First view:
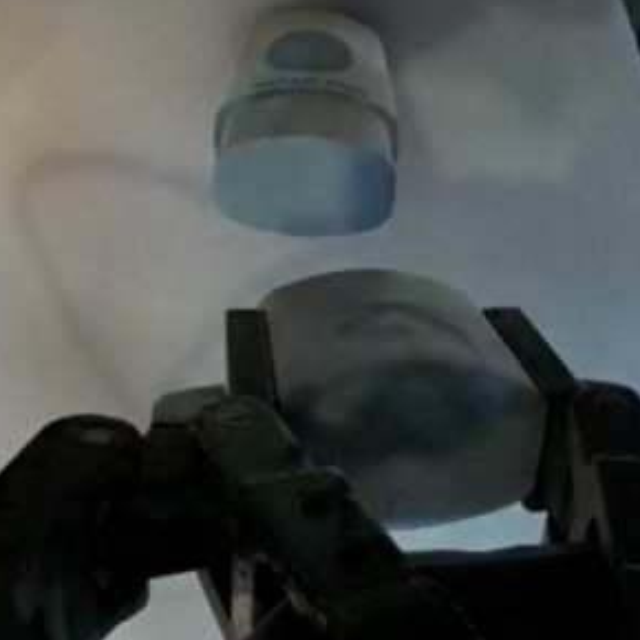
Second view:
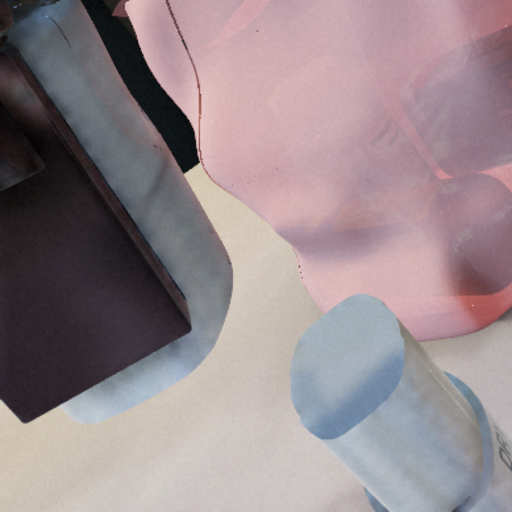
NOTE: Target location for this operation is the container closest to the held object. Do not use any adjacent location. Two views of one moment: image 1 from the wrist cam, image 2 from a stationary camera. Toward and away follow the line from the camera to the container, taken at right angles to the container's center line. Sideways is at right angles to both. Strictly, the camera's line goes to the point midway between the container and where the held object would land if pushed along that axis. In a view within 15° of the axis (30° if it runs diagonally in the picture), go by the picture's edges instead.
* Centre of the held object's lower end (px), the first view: (367, 339)
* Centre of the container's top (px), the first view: (304, 188)
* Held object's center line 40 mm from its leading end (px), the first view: (404, 440)
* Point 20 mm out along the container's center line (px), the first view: (301, 231)
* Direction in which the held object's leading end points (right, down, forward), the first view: [0.03, -0.36, 0.93]
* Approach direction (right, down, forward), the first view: [0.14, -0.54, 0.83]
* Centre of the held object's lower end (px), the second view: (143, 310)
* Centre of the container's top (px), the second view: (343, 357)
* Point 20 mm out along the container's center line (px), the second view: (275, 284)
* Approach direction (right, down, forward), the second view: [0.56, 0.73, 0.39]
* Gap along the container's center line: 36 mm
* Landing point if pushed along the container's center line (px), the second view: (291, 452)
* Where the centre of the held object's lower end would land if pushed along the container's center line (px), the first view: (363, 249)
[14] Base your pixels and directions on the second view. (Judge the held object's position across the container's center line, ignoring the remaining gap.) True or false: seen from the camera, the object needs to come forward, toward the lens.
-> False
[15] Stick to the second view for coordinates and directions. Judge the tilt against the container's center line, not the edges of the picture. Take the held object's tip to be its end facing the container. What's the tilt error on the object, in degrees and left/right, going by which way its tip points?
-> 10° left
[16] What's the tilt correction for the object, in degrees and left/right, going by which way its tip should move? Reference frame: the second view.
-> 10° right
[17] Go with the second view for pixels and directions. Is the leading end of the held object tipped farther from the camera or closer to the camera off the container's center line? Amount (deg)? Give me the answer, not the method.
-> Farther, 9 deg
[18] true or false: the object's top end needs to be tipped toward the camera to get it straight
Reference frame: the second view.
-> false
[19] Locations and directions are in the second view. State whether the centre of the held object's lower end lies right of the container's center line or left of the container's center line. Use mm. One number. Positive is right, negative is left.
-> -18
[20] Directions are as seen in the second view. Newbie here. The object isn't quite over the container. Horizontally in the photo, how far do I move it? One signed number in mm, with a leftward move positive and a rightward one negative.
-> -18 mm
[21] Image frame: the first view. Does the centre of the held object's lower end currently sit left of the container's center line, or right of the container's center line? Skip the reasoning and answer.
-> Right
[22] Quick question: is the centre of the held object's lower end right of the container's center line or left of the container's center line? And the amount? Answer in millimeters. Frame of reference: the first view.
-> Right, 13 mm
